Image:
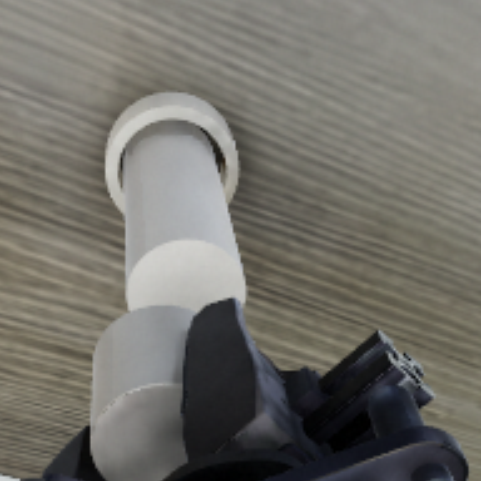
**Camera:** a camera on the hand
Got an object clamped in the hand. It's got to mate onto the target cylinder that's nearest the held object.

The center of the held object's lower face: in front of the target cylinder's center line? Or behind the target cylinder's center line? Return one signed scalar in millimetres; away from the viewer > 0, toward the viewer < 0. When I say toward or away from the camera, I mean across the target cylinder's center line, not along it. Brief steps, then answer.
Leading end at (162, 364), target cylinder at (186, 294)
Gap along the axis ≈ 30.9 mm
Pushed straight on, it lands at (157, 294)
Its miss has a component of 3.0 px toward the viewer
Scale that way ≈ 3.69 px/mm
Offset = 3.0 / 3.69 = 0.8 mm
So: -0.8
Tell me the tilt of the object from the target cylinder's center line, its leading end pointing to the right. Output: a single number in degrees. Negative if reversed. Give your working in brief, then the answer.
Leading end at (162, 364)
20 mm back along its center line: (167, 419)
If it were straight, that would be at (166, 420)
The difference has a component of 1.1 px to the right
At about 5.13 px/mm, that's 1.1 / 5.13 = 0.2 mm
Its rear end leans asin(0.2 / 20) = 1° that way, so its leading end points to the left
So: -1
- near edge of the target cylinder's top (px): (182, 239)
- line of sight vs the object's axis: 33 deg
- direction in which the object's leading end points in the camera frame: [-0.10, -0.58, 0.81]
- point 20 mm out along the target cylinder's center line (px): (191, 338)
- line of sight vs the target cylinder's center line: 29 deg
